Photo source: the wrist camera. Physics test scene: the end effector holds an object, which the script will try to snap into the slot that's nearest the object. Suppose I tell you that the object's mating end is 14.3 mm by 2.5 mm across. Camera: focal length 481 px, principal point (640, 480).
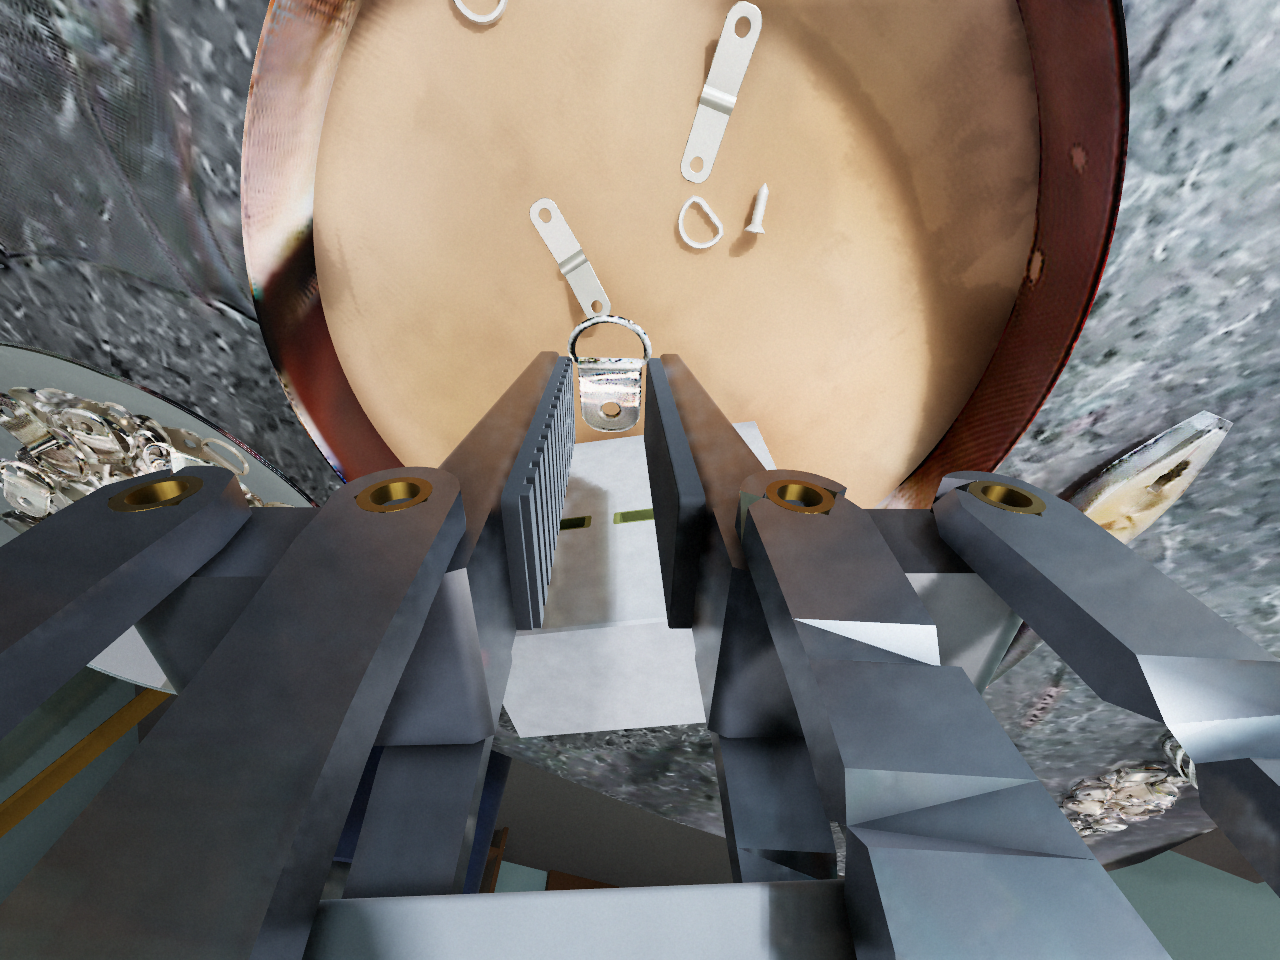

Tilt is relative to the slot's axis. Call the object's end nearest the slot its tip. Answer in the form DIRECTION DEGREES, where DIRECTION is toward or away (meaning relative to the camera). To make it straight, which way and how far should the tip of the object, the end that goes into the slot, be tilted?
toward 13
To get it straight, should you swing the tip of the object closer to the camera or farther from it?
closer
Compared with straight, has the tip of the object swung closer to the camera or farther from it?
farther
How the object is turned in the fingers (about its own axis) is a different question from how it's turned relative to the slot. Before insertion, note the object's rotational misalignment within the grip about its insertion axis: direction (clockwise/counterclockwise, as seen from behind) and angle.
Clockwise, 3°
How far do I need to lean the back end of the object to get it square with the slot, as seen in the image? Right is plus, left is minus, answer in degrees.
-8°
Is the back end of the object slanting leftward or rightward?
It slants rightward.
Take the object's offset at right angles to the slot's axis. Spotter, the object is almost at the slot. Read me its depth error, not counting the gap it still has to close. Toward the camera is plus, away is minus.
-1 mm
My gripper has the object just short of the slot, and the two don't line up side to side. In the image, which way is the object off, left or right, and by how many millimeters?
Left, 6 mm
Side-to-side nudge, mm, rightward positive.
6 mm
